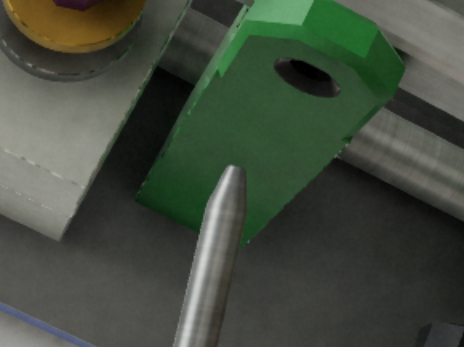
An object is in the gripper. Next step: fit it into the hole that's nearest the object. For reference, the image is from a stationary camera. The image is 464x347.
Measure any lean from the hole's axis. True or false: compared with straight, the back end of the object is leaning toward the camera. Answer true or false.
false
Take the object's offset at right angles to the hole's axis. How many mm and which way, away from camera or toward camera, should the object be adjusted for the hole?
9 mm toward the camera.
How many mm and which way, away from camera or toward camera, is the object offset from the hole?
9 mm away from the camera.
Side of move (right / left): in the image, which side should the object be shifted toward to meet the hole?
Right
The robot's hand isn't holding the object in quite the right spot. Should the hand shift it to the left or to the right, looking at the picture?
It should shift it to the right.
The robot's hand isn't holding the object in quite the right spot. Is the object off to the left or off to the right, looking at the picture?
It's off to the left.
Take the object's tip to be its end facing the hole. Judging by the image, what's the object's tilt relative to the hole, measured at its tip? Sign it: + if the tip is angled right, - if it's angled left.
-14°
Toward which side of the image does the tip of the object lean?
Left
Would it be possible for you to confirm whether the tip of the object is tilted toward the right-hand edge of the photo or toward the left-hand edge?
It is tilted toward the left-hand edge.
